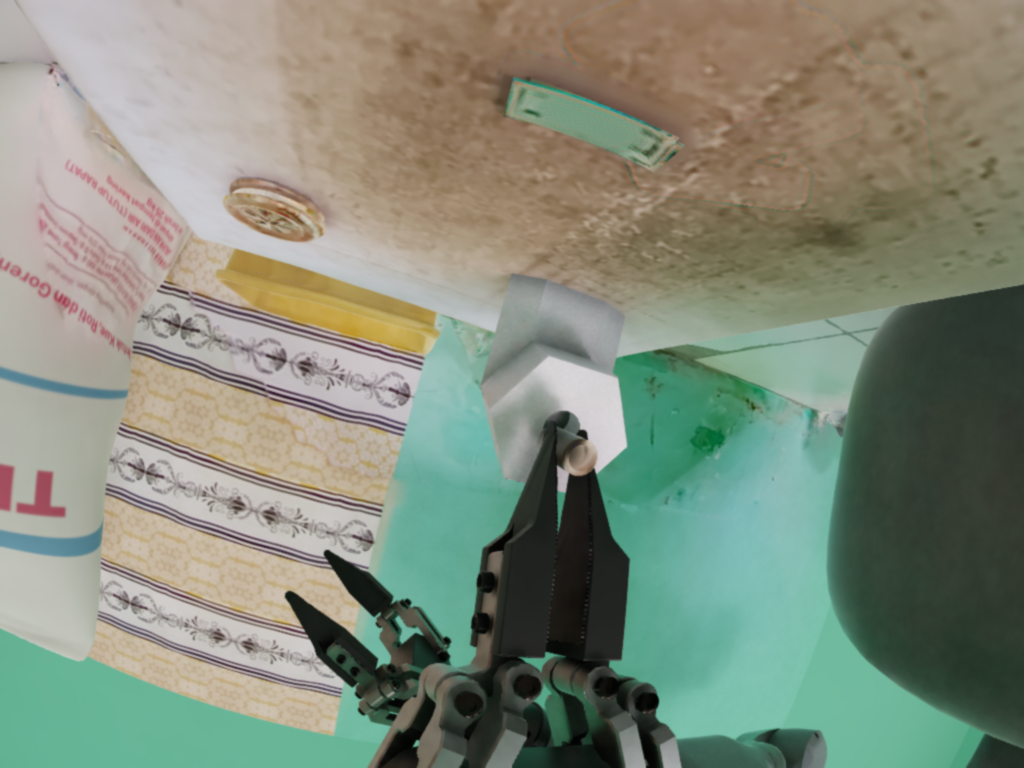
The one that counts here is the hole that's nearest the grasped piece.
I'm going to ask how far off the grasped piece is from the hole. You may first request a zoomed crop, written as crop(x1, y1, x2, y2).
crop(470, 360, 610, 500)
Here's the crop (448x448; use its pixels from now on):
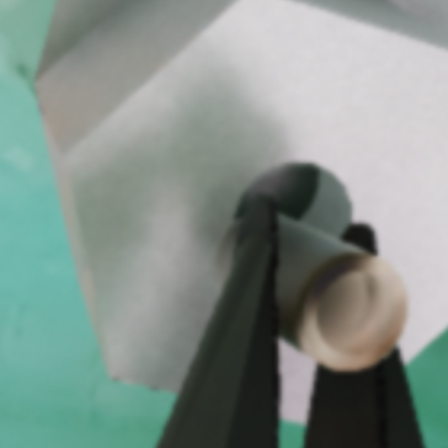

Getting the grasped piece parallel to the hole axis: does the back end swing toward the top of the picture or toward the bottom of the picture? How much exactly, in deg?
Down, 8 deg

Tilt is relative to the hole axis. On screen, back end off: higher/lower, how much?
Higher, 8°

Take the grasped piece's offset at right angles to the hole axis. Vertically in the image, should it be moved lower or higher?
Higher

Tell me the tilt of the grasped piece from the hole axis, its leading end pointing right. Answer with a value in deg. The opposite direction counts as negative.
-8

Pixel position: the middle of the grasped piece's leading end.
[260, 262]

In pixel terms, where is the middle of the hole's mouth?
[294, 220]

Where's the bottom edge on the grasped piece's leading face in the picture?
[261, 314]

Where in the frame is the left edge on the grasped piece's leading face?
[210, 267]

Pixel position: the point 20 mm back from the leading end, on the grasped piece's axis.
[353, 312]

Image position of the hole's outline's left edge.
[233, 224]

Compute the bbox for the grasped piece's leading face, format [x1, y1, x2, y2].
[210, 210, 308, 314]

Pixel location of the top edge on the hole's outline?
[295, 161]

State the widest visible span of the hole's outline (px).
122 px

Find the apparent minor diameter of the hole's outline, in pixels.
111 px

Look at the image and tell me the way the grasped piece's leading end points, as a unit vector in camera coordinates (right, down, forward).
[-0.29, -0.09, 0.95]

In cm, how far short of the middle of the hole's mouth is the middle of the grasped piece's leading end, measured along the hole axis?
0.6 cm

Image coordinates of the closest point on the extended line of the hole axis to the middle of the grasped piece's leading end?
[311, 243]

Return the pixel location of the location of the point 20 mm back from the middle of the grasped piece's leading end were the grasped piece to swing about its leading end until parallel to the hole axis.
[317, 350]

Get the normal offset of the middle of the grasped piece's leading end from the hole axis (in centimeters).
0.5 cm
